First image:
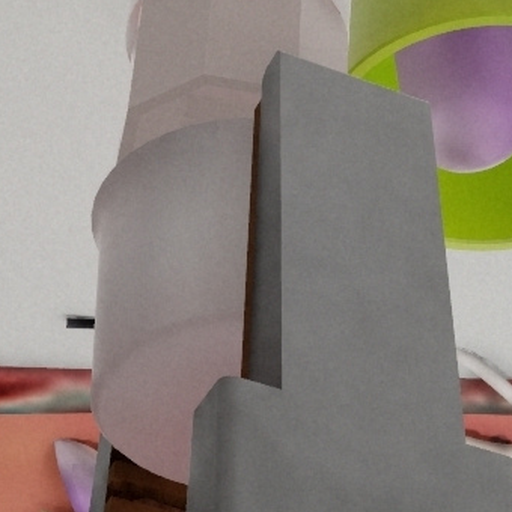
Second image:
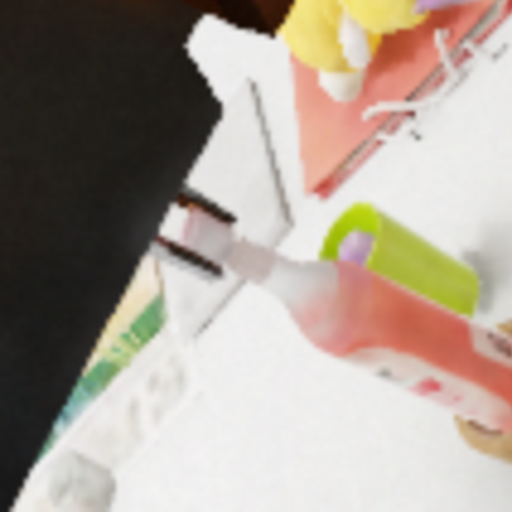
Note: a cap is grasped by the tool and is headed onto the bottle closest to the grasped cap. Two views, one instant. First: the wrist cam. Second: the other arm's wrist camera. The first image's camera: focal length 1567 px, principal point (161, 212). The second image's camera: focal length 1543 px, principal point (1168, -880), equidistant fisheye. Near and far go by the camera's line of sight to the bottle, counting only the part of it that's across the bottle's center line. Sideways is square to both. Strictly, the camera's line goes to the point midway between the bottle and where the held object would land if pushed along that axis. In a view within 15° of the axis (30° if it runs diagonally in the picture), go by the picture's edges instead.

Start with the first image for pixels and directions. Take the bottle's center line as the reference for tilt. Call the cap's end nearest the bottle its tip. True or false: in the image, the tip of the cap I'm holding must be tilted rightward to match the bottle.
True
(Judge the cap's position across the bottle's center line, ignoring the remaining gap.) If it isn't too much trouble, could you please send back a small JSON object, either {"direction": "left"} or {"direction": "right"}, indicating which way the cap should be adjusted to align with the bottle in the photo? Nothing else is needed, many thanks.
{"direction": "left"}
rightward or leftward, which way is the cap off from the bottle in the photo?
rightward
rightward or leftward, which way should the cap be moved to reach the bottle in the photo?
leftward
